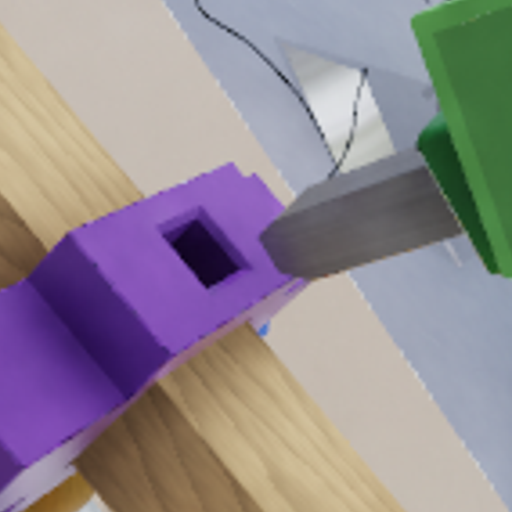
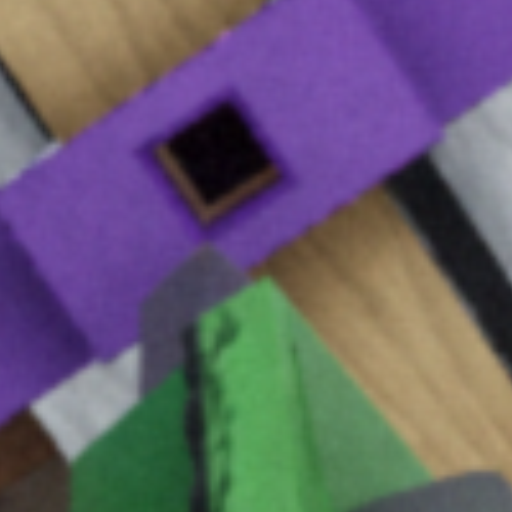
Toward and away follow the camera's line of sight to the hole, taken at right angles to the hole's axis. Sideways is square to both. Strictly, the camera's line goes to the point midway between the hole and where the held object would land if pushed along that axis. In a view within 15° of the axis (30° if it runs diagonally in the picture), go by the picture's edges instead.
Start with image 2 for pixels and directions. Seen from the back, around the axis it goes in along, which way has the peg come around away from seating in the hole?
Counterclockwise
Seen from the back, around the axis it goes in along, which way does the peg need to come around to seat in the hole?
Clockwise
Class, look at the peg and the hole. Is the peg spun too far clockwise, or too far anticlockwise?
anticlockwise
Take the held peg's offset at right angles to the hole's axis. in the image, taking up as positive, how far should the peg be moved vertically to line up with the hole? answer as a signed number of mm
+8.3 mm
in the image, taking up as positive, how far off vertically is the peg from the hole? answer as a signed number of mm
-8.3 mm
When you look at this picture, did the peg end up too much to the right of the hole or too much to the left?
left
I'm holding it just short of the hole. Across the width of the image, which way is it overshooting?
To the left.
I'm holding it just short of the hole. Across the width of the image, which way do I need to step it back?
To the right.
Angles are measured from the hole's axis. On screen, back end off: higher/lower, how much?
Lower, 22°
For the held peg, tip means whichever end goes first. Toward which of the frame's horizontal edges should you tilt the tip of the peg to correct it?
Toward the bottom edge
